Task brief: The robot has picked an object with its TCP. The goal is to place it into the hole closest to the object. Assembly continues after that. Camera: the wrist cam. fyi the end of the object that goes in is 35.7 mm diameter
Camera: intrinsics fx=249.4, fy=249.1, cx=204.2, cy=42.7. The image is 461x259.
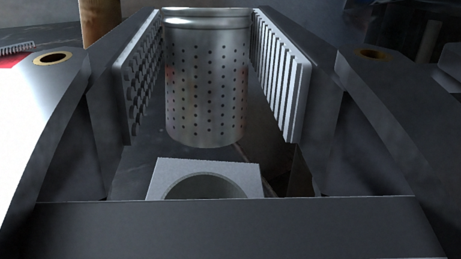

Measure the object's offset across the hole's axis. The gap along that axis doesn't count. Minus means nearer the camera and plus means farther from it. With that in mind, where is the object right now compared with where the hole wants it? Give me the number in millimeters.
+13.2 mm
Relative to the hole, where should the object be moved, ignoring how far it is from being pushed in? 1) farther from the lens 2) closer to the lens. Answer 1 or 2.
2
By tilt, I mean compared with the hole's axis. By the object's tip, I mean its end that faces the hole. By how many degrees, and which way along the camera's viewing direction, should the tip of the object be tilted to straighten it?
14° away from the camera
